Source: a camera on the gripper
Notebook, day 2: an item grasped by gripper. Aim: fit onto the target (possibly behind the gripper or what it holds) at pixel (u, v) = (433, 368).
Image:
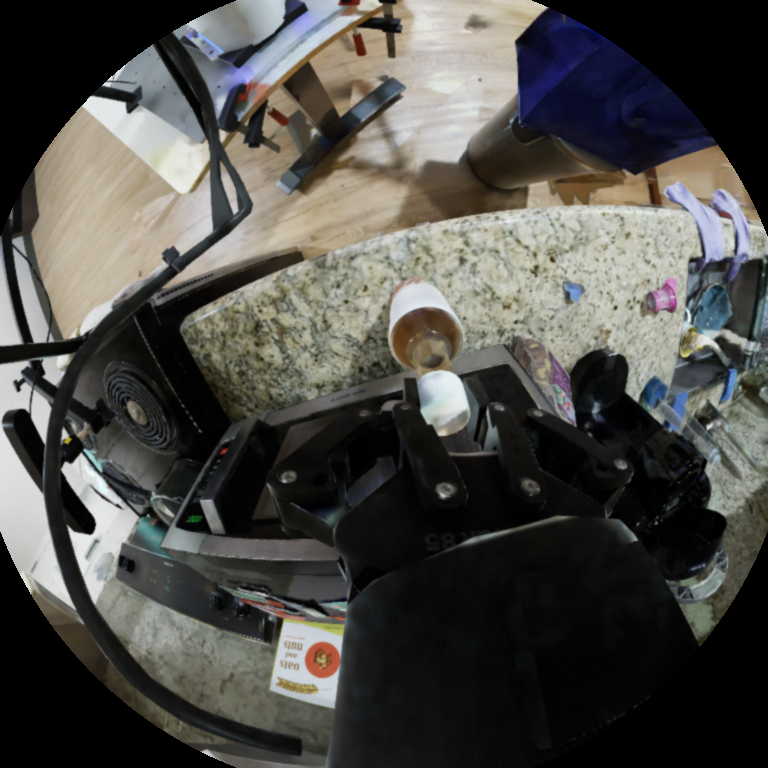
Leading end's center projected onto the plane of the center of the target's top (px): [433, 369]
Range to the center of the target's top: 19.4 cm
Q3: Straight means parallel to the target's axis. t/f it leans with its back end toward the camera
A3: false
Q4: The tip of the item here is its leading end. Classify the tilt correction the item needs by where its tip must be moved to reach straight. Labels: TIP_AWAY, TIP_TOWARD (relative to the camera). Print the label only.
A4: TIP_AWAY
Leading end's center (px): [438, 390]
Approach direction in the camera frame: [0.03, -0.52, 0.85]
